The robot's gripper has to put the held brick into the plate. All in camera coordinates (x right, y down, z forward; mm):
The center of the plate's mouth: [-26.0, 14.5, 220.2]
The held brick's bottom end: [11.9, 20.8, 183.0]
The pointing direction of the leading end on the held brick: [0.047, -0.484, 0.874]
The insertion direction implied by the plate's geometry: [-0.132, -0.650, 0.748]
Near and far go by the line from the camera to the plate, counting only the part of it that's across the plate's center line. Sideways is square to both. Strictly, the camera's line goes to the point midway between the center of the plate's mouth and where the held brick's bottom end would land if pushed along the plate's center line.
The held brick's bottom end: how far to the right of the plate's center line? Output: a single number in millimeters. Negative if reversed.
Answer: 35

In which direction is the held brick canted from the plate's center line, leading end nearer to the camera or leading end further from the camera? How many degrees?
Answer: 13.0 degrees further

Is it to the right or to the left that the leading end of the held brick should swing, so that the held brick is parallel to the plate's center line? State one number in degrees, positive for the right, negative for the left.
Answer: -9.1

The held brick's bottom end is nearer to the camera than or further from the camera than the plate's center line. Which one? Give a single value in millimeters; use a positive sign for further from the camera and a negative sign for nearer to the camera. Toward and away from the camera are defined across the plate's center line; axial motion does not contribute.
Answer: -17
